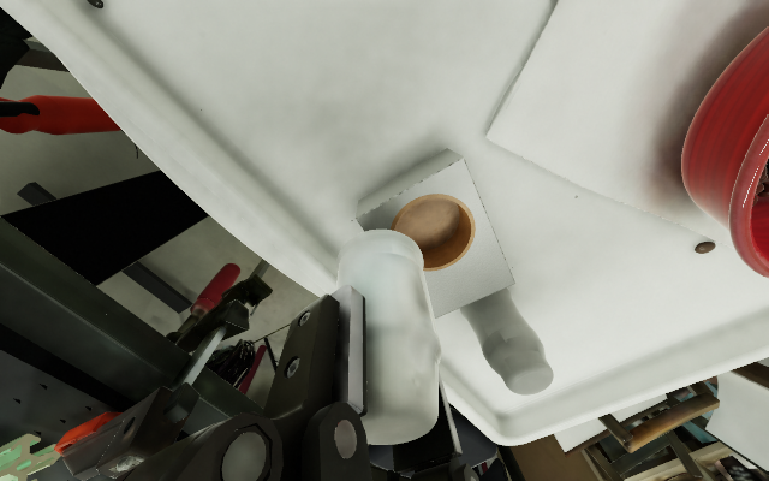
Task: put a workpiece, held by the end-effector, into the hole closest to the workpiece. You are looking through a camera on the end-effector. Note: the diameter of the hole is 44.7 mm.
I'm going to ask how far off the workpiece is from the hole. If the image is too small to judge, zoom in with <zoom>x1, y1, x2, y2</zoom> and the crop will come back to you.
<zoom>160, 71, 570, 481</zoom>
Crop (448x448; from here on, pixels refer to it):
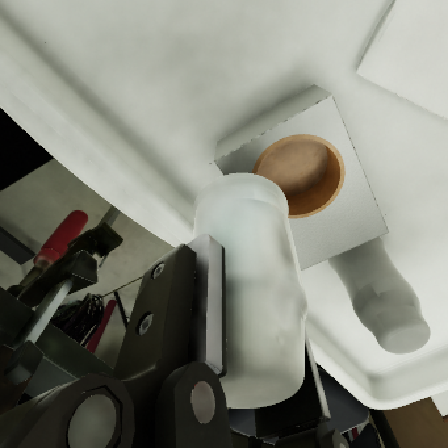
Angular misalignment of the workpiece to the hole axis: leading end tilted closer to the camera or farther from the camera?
Closer
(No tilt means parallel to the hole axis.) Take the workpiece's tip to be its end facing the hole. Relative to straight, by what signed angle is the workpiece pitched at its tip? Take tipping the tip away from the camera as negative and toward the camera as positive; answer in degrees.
+7°
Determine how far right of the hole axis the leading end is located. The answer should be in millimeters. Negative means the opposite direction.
-31
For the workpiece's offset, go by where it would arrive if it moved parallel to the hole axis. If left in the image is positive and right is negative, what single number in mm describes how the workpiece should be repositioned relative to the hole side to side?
-31 mm
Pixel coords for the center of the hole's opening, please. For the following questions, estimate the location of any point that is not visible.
(298, 179)
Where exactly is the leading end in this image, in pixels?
(240, 211)
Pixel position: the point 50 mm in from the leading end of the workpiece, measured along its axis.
(246, 313)
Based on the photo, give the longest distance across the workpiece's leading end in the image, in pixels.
94 px
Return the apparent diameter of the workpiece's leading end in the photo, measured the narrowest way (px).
72 px
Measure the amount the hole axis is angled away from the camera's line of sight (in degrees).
29°
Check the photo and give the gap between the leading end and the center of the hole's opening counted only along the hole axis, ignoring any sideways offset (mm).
19 mm
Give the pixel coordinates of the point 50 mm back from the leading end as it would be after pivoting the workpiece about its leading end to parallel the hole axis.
(244, 301)
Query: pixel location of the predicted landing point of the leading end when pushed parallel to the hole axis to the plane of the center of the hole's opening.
(240, 191)
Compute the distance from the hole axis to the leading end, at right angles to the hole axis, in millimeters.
31 mm
